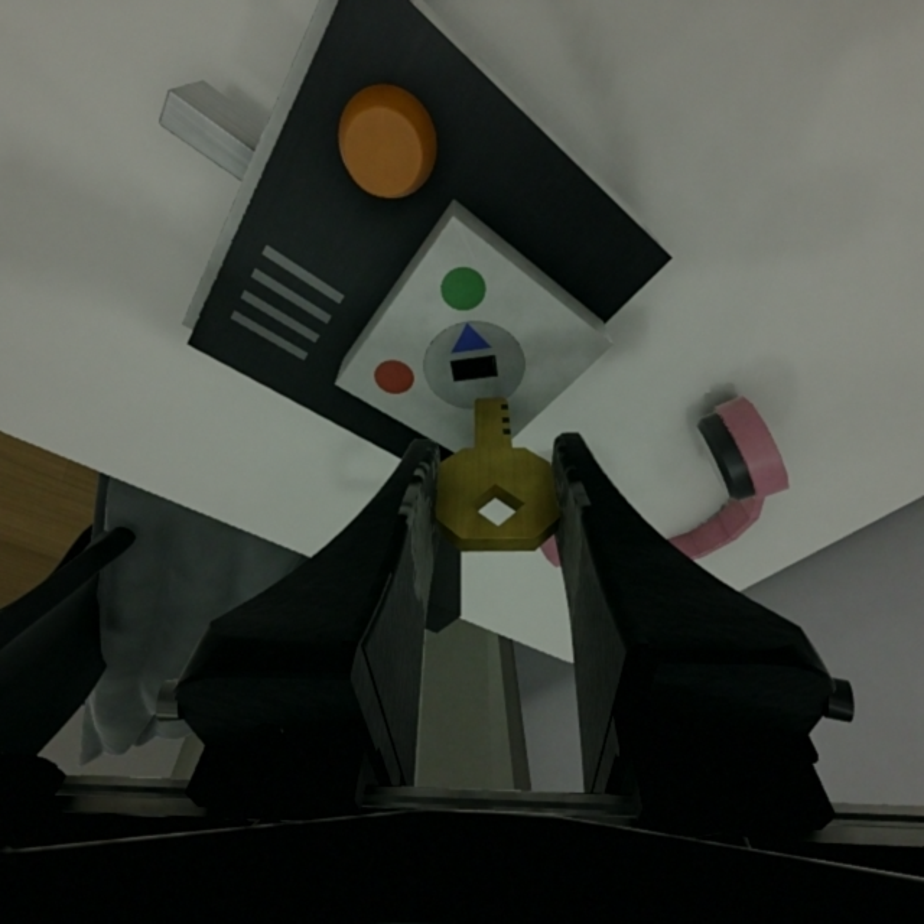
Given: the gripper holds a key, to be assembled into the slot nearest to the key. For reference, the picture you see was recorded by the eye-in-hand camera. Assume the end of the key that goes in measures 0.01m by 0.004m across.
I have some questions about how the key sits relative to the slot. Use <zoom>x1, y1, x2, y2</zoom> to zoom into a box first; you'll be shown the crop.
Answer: <zoom>380, 290, 580, 490</zoom>
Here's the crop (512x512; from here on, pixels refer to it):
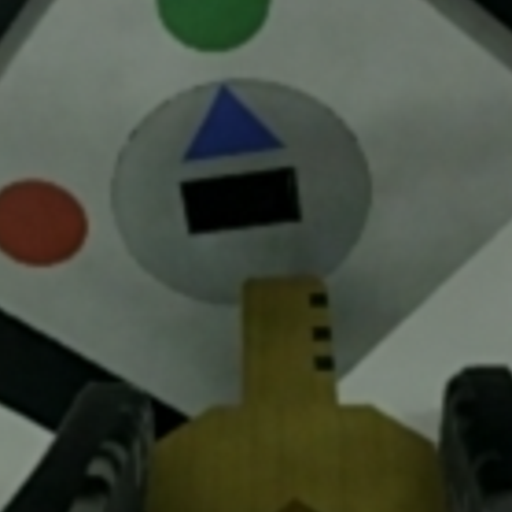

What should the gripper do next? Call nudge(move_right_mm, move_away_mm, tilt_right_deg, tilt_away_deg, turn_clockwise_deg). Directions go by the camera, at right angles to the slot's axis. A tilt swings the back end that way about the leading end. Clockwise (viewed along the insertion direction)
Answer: nudge(-4.2, -7.7, 0, -1, -7)

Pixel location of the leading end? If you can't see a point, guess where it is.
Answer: [281, 282]

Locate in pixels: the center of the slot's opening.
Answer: [241, 201]

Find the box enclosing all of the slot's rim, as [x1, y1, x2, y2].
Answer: [185, 171, 296, 230]

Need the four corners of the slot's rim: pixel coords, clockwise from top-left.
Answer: [185, 185], [290, 171], [296, 217], [193, 230]

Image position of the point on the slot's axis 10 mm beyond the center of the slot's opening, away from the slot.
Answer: [242, 250]

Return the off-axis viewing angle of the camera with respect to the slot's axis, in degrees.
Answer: 32 deg

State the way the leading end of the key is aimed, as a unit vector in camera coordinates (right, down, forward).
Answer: [0.01, -0.68, 0.74]

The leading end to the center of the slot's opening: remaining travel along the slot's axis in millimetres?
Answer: 5.4 mm

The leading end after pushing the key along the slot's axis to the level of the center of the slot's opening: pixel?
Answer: [280, 255]

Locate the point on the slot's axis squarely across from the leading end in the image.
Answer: [241, 227]

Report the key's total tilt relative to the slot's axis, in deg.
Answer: 1 deg
